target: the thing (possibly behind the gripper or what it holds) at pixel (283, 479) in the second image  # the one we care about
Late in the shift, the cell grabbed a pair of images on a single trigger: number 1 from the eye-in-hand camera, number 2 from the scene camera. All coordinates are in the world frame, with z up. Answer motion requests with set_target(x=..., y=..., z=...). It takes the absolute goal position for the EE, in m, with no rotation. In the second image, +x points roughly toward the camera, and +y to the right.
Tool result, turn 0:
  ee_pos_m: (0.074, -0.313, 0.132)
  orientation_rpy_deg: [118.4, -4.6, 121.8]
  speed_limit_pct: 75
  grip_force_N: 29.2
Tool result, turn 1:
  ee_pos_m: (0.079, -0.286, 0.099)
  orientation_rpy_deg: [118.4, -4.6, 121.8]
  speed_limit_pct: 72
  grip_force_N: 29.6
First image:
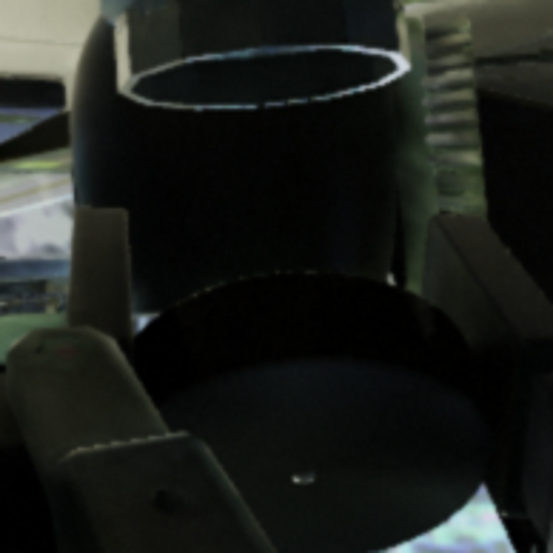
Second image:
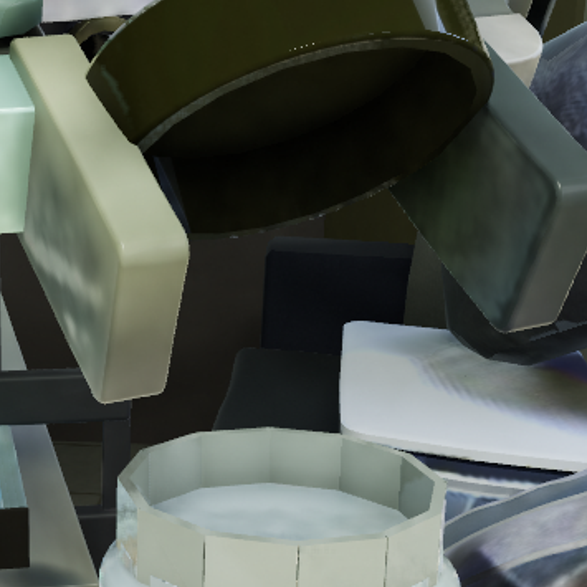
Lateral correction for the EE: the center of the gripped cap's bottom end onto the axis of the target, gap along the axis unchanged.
set_target(x=0.078, y=-0.286, z=0.099)

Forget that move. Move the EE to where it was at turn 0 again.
set_target(x=0.074, y=-0.313, z=0.132)
